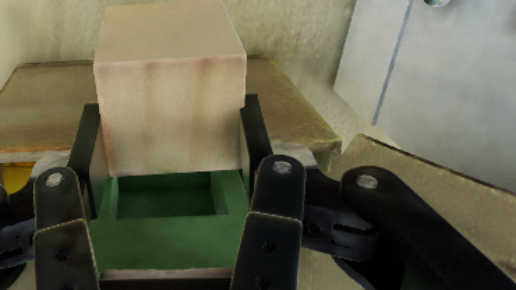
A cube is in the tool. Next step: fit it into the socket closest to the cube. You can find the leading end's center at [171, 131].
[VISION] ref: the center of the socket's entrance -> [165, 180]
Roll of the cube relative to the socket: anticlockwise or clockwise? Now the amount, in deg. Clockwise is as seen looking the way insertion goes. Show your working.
Across its leading end, its midline runs from [113, 135] to [229, 128]
Matched to the socket, that would run from [113, 135] to [229, 127]
So it's rolled about 0°
So: 0°

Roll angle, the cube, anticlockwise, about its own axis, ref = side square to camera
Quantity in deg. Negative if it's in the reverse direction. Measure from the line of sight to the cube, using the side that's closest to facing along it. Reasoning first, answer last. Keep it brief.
Across its leading end, its midline runs from [113, 135] to [229, 128]
Square to the camera, that would run from [113, 134] to [230, 128]
So it's rolled about 1° anticlockwise
So: 1

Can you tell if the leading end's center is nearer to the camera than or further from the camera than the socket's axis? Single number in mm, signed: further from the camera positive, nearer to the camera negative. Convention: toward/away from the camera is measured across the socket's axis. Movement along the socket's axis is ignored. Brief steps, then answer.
Leading end at [171, 131], socket at [165, 180]
Gap along the axis ≈ 30.7 mm
Pushed straight in, it lands at [173, 195]
Its miss has a component of 15.2 px nearer to the camera
Scale that way ≈ 1.3 px/mm
Offset = 15.2 / 1.3 = 11.7 mm
So: -11.7

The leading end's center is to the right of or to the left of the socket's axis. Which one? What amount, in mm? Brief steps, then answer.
Leading end at [171, 131], socket at [165, 180]
Gap along the axis ≈ 30.7 mm
Pushed straight in, it lands at [173, 195]
Its miss has a component of 7.1 px to the right
Scale that way ≈ 2.25 px/mm
Offset = 7.1 / 2.25 = 3.2 mm
So: 3.2 mm right

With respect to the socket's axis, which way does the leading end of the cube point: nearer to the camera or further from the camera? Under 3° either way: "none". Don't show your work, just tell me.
further

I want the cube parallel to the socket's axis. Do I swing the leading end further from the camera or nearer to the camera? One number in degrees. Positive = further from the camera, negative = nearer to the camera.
-8

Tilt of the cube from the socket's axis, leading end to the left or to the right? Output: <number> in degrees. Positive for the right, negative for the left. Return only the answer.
1

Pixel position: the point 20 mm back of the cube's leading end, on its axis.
[169, 89]

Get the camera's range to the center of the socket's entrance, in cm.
21.0 cm

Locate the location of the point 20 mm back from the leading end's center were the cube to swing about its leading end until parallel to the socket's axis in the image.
[170, 86]

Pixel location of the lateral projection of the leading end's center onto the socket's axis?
[163, 119]
